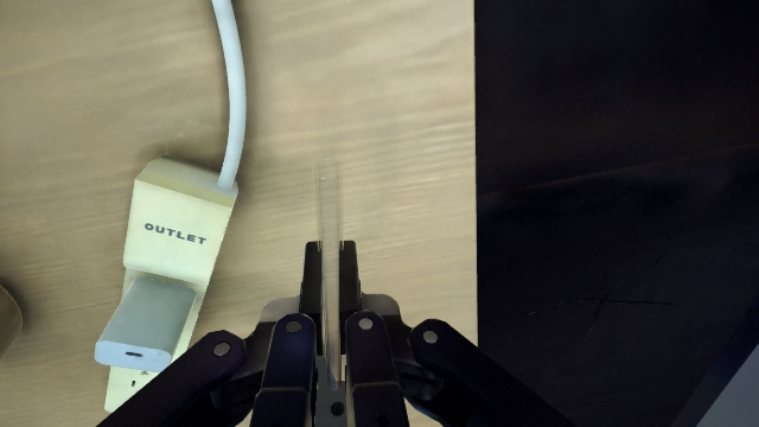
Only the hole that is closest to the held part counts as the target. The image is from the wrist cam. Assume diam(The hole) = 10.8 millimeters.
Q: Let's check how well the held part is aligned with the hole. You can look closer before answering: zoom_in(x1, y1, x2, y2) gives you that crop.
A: zoom_in(260, 300, 380, 420)
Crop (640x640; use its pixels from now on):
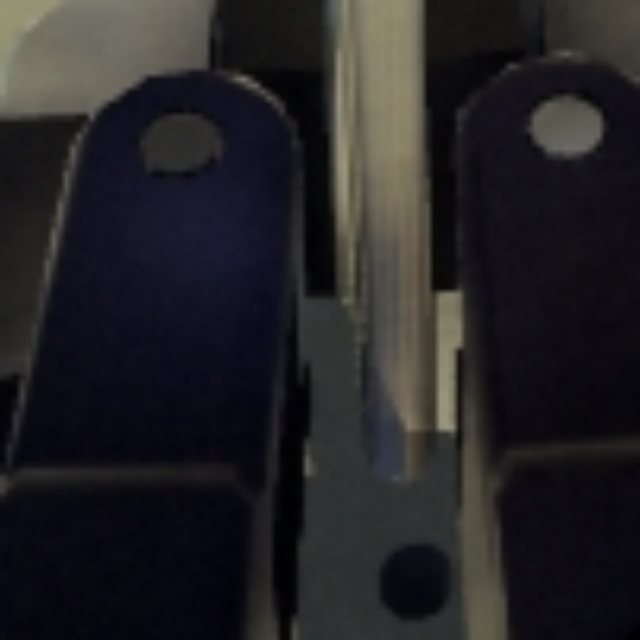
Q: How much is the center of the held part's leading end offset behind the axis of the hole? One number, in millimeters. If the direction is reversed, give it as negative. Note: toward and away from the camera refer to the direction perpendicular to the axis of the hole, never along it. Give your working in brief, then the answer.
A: Leading end at [400, 447], hole at [416, 580]
Gap along the axis ≈ 28.4 mm
Pushed straight in, it lands at [403, 555]
Its miss has a component of 26.3 px away from the viewer
Scale that way ≈ 7.03 px/mm
Offset = 26.3 / 7.03 = 3.7 mm
Answer: 3.7
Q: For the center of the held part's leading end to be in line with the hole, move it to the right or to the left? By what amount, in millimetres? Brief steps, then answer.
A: Leading end at [400, 447], hole at [416, 580]
Gap along the axis ≈ 28.4 mm
Pushed straight in, it lands at [403, 555]
Its miss has a component of 12.2 px to the left
Scale that way ≈ 7.12 px/mm
Offset = 12.2 / 7.12 = 1.7 mm
Answer: 1.7 mm right
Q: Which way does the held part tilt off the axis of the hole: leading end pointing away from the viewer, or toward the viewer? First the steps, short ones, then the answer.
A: Leading end at [400, 447]
50 mm back along its center line: [396, 318]
If it were straight, that would be at [394, 219]
The difference has a component of 90.7 px toward the viewer
At about 7.46 px/mm, that's 90.7 / 7.46 = 12.2 mm
Its rear end leans asin(12.2 / 50) = 14° that way, so its leading end points away from the viewer
Answer: Away
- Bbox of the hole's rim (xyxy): [377, 543, 454, 619]
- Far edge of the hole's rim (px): [415, 543]
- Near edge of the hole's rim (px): [417, 620]
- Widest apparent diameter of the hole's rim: 79 px
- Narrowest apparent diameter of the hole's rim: 74 px
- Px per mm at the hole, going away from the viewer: 7.1
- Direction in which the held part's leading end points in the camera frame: [-0.08, 0.64, 0.76]
